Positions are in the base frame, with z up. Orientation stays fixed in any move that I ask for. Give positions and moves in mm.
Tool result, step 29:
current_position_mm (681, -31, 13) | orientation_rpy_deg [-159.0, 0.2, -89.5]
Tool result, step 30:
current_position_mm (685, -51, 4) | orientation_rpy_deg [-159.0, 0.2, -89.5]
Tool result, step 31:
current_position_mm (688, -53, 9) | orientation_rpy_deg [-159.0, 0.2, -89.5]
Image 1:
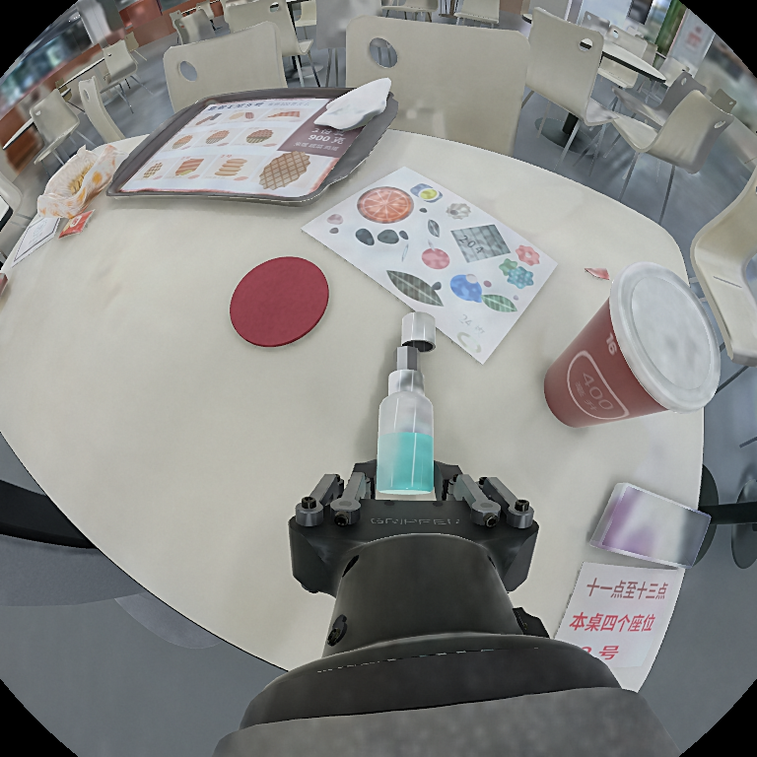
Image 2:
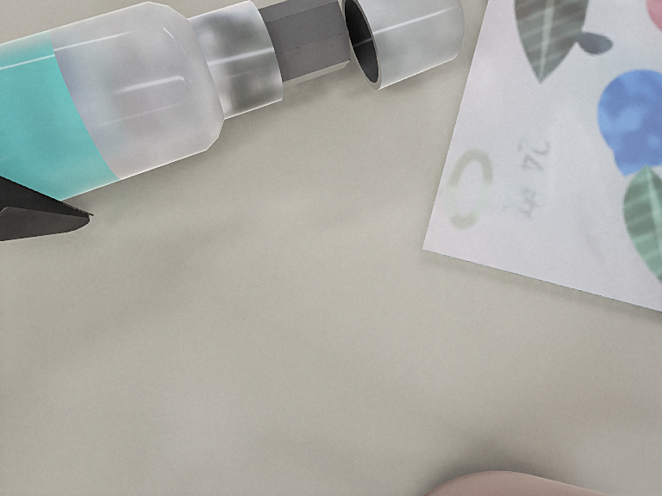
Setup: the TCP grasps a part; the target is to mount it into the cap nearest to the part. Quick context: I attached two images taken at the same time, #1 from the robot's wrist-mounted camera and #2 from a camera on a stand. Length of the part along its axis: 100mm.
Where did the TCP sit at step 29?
(681, -31, 13)
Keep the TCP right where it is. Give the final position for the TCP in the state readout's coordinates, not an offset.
(688, -53, 9)
